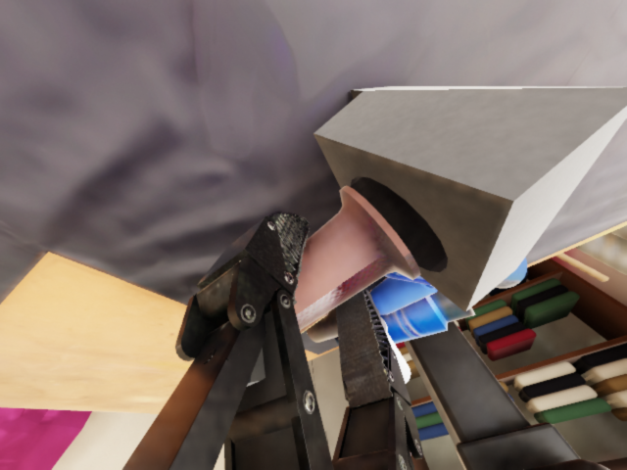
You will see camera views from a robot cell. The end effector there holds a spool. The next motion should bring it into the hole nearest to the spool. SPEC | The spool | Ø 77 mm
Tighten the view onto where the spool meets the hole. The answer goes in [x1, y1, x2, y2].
[250, 110, 510, 370]
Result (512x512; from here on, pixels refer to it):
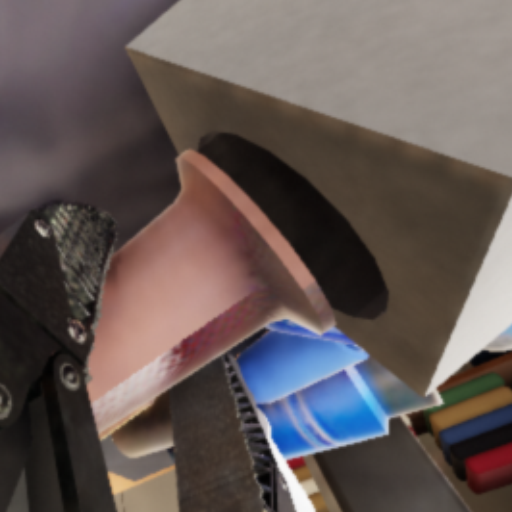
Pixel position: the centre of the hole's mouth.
(276, 227)
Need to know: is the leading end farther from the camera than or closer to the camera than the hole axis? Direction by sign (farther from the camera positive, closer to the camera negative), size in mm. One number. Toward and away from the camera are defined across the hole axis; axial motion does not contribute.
+8.4
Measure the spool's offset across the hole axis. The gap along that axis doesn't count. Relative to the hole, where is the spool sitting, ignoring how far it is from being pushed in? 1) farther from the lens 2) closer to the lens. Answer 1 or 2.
1
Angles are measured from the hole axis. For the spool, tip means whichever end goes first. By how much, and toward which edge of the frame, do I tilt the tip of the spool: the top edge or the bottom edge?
4° toward the top edge
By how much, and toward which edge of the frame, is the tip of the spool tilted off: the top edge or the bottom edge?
4° toward the bottom edge
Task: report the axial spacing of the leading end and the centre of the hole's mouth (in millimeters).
5.9 mm
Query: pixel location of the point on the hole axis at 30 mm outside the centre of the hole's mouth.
(208, 285)
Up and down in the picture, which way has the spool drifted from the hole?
Up
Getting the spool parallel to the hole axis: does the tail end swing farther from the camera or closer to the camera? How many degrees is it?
closer, 6°
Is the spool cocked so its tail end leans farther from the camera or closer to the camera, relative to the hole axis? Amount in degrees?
farther, 6°
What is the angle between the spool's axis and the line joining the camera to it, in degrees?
81°
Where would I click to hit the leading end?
(251, 236)
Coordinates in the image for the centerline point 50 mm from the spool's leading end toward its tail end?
(142, 318)
